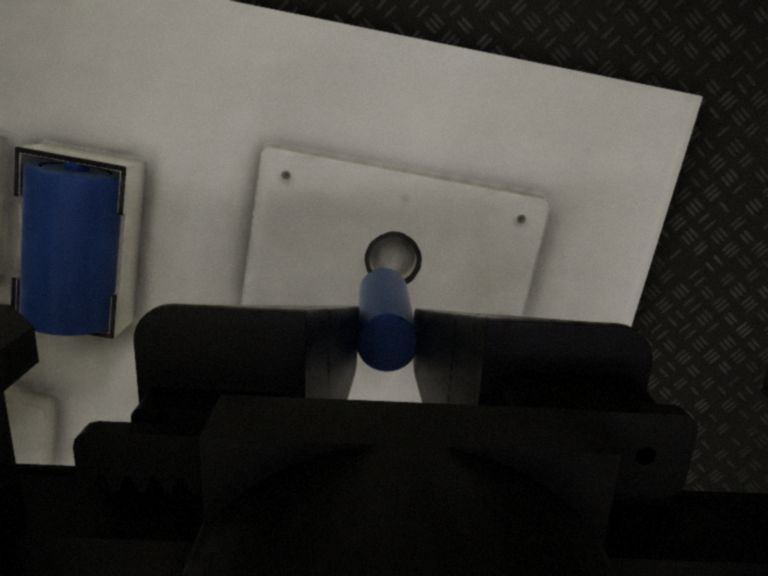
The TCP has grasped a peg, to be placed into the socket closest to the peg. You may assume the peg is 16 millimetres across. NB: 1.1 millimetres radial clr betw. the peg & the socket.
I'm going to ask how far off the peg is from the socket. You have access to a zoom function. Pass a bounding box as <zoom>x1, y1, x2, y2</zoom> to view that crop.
<zoom>300, 220, 460, 380</zoom>
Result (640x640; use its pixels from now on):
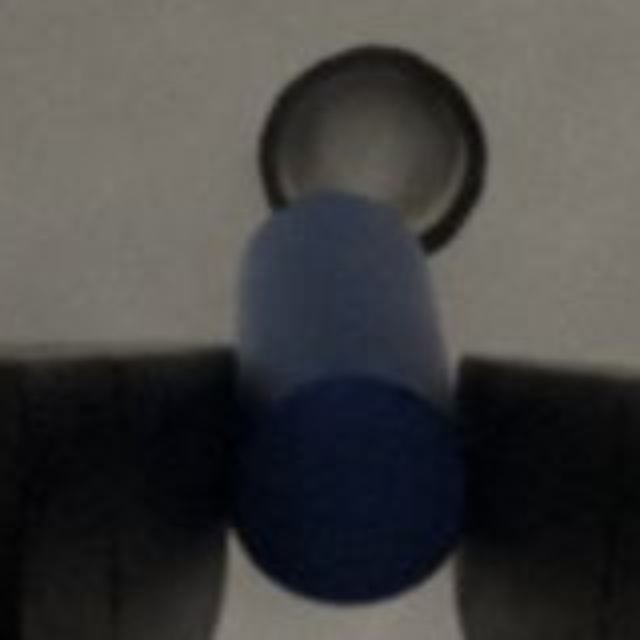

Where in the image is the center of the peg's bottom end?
(334, 284)

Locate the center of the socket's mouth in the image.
(372, 159)

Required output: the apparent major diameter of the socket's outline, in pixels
189 px

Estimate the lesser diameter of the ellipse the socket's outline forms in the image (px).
183 px

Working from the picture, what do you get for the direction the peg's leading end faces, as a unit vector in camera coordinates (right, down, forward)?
[-0.02, -0.27, 0.96]

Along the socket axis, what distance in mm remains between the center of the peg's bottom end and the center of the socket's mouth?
Can't tell exactly when looking along the axis: roughly 27 to 52 mm. A side view would help.

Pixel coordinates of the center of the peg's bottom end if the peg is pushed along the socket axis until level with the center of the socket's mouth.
(330, 181)

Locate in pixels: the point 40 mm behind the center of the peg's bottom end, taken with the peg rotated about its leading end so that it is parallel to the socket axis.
(340, 450)

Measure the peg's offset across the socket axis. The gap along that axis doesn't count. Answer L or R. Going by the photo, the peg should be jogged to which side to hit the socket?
R

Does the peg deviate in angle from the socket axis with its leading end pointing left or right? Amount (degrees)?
Left, 1°

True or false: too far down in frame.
True

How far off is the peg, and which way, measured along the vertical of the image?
2.2 mm toward the bottom

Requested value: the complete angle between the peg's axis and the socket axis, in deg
1°
